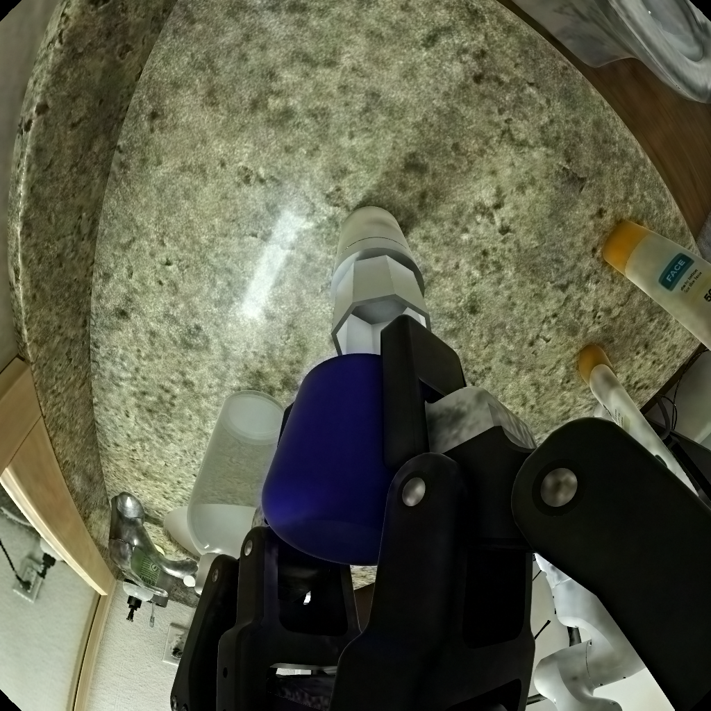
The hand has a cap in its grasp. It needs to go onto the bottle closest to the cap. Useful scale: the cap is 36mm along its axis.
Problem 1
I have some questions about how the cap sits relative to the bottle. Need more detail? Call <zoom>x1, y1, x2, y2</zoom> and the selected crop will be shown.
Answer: <zoom>170, 260, 540, 630</zoom>
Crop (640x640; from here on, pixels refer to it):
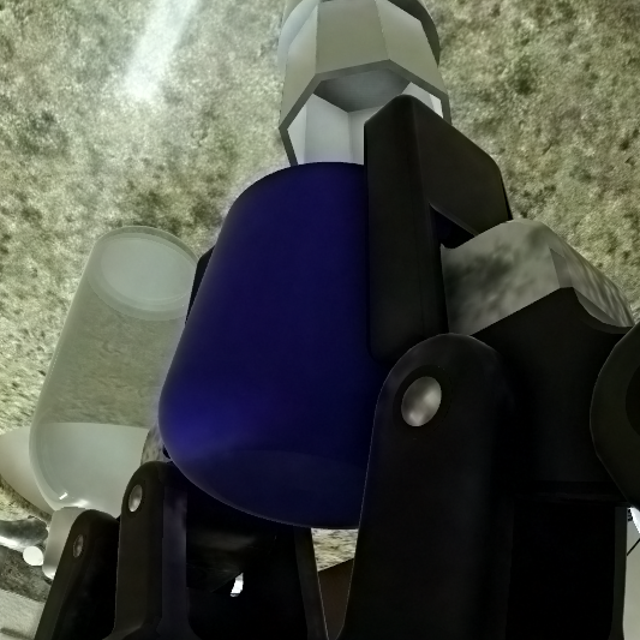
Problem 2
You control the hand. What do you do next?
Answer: Swing the cap's tail end 8° right, pivoting on its leading end. Shift the cap 6 mm right and 7 mm towards the camera. Then slide it straight on.
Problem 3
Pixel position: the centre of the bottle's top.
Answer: (369, 140)
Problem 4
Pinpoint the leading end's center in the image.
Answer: (341, 262)
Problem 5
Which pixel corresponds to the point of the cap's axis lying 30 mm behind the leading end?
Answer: (309, 445)
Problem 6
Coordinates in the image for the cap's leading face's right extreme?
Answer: (464, 264)
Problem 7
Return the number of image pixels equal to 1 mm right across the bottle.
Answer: 6.0
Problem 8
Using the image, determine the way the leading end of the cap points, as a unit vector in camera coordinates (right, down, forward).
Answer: [0.14, -0.58, 0.80]
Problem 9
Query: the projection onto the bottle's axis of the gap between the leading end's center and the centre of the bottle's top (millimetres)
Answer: 21 mm
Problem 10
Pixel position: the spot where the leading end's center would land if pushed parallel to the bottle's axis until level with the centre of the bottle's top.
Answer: (338, 176)
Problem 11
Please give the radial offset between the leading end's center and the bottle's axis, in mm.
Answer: 9 mm
